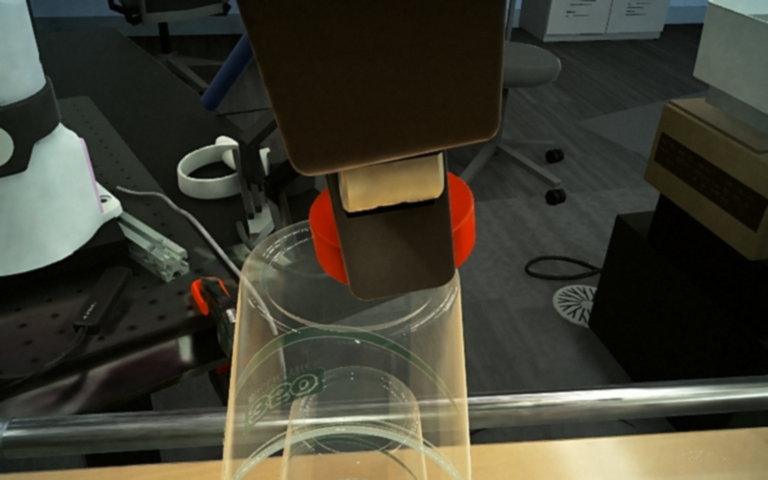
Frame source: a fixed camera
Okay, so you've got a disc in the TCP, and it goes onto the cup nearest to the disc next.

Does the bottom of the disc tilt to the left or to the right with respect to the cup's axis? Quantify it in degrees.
9° right
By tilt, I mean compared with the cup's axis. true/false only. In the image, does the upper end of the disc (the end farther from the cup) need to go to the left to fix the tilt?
false
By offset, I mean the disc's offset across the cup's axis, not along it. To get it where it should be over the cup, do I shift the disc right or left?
left
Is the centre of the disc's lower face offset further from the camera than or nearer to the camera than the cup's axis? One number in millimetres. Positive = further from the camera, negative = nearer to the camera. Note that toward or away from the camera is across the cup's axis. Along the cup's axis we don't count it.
+2
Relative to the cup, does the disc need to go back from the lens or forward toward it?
Forward toward the lens, 2 mm.
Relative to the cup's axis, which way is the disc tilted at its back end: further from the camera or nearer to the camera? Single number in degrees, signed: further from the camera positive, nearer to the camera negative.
-3
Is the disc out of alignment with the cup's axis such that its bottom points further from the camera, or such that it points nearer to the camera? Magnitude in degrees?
3° further
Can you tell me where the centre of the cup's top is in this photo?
(350,276)
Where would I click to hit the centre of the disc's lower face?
(395,240)
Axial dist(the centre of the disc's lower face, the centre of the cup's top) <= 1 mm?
No
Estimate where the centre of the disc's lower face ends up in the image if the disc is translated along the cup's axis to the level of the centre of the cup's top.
(393,274)
